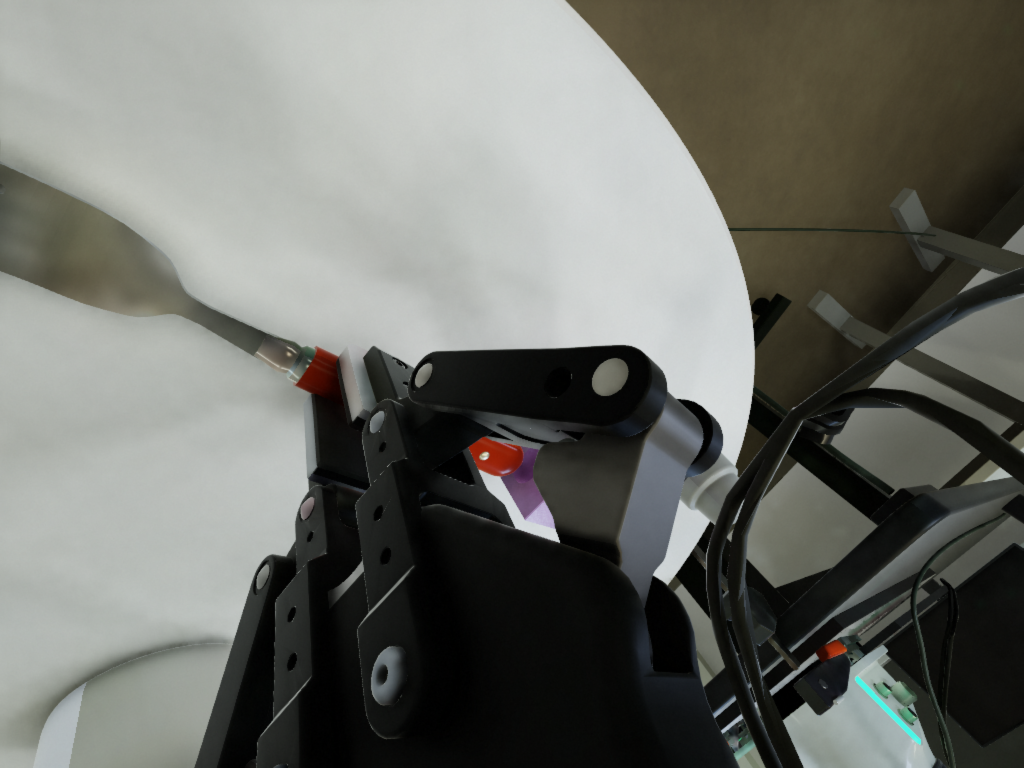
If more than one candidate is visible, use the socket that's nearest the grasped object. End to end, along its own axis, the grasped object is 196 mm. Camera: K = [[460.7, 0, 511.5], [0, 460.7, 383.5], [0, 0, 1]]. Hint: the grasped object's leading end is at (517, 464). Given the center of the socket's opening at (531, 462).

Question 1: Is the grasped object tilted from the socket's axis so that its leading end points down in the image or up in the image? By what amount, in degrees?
Down, 1 degree
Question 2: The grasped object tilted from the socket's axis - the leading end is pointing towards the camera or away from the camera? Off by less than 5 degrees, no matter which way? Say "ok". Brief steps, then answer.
If it were straight, the grasped object would be seen about 40° from end-on
It's seen about 51° from end-on
Its tail end leans 51 - 40 = 11° away from the camera, so its leading end points towards the camera
=> Towards
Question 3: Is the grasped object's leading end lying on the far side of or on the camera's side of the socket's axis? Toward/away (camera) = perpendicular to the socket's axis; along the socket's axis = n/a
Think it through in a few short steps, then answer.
Leading end at (517, 464), socket at (531, 462)
Gap along the axis ≈ 2.4 mm
Pushed straight in, it lands at (521, 465)
Its miss has a component of 8.2 px away from the camera
Scale that way ≈ 1.9 px/mm
Offset = 8.2 / 1.9 = 4.3 mm
=> Far side
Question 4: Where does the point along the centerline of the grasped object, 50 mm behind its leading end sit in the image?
(417, 418)
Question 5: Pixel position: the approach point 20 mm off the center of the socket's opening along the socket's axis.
(501, 449)
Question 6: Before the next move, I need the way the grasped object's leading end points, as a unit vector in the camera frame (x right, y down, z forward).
[0.71, 0.42, 0.56]
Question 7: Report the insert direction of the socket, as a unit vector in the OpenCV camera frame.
[0.60, 0.37, 0.71]
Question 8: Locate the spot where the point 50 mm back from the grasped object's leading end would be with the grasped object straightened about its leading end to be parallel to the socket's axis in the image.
(429, 426)
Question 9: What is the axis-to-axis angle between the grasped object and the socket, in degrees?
11 degrees
